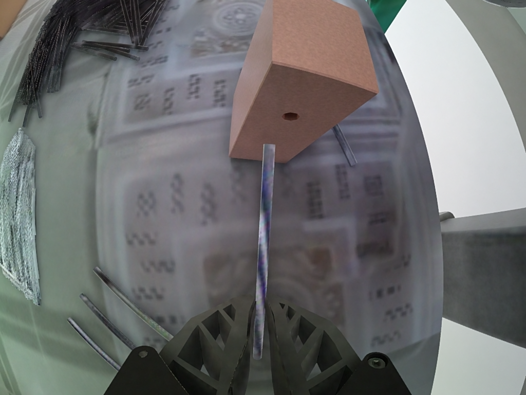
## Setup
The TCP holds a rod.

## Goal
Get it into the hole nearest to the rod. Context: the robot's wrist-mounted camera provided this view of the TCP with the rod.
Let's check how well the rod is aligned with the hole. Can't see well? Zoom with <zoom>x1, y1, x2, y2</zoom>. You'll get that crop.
<zoom>200, 80, 360, 240</zoom>
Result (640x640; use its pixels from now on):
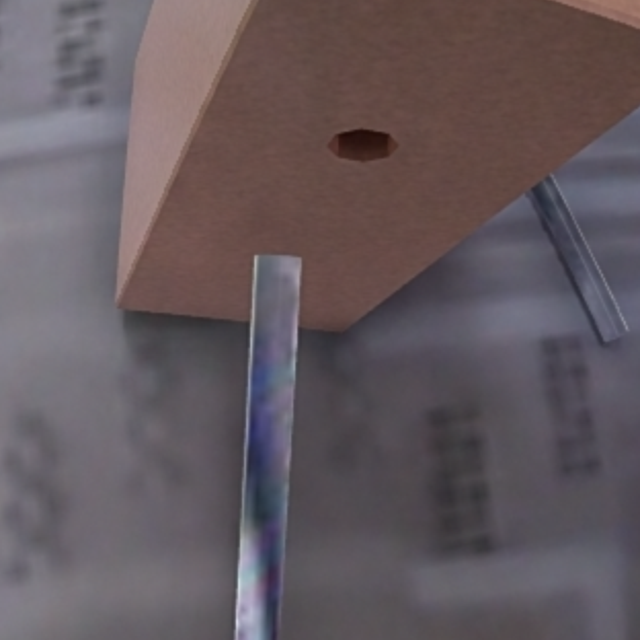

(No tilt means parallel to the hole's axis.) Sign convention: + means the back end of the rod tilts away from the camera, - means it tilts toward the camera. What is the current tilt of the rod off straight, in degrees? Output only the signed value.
+17
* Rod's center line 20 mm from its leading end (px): [267, 450]
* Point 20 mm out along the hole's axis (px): [363, 335]

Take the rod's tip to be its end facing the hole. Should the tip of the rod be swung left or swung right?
It should be swung left.

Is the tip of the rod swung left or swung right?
It's swung right.
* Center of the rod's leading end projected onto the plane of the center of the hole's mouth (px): [279, 168]
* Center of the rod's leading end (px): [277, 256]

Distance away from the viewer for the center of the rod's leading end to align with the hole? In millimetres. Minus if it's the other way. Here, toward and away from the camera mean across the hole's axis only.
-5.5

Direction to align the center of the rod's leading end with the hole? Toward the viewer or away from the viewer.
Toward
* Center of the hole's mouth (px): [362, 145]
